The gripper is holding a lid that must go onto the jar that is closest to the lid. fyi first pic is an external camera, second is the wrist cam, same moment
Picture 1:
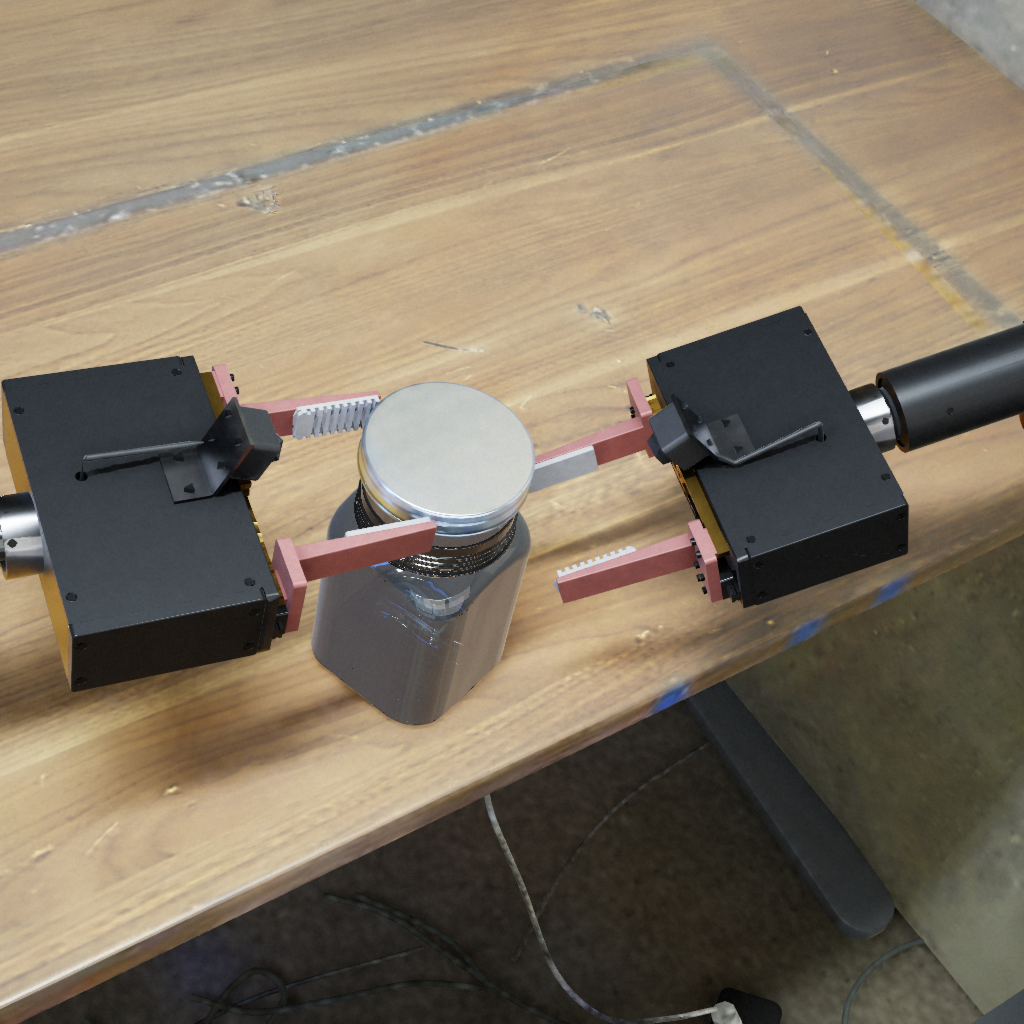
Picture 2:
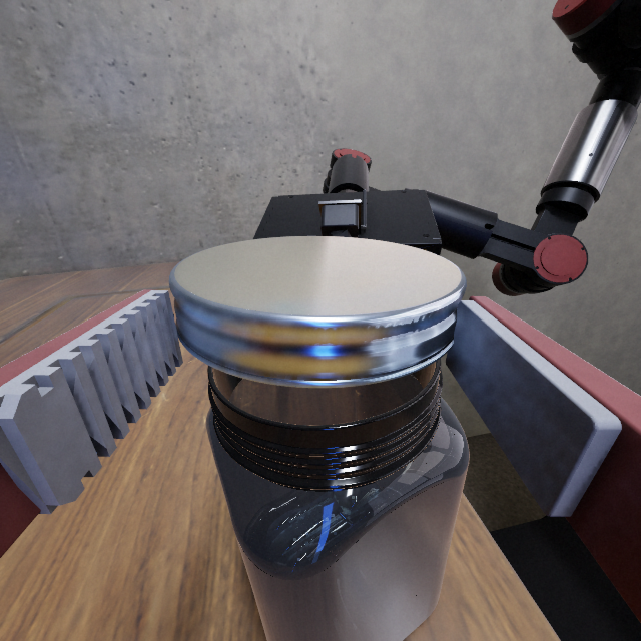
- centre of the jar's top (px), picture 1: (440, 488)
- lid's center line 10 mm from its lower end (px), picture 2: (318, 279)
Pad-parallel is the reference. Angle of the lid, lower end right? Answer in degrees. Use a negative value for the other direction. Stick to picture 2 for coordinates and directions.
0
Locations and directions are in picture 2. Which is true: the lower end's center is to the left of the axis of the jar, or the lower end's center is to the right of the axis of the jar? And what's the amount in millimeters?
0.8 mm left
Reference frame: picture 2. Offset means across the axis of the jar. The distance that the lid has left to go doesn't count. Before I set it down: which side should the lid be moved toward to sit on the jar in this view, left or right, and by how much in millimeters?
Right, 0.8 millimeters
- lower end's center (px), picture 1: (442, 468)
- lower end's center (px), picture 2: (318, 309)
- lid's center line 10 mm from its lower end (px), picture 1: (446, 454)
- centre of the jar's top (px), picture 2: (322, 344)
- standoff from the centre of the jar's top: 13.8 mm
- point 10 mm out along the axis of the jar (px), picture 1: (443, 474)
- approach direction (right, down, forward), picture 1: [-0.17, 0.65, 0.74]
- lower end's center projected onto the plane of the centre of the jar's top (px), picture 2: (320, 346)
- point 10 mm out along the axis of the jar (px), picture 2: (321, 318)
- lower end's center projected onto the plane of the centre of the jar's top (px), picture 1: (438, 487)
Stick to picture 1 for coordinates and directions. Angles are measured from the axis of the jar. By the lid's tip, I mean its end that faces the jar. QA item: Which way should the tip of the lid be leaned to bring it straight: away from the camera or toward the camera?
The tip should be leaned 3° toward the camera.
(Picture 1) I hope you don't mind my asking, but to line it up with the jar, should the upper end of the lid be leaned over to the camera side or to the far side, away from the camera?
Far side
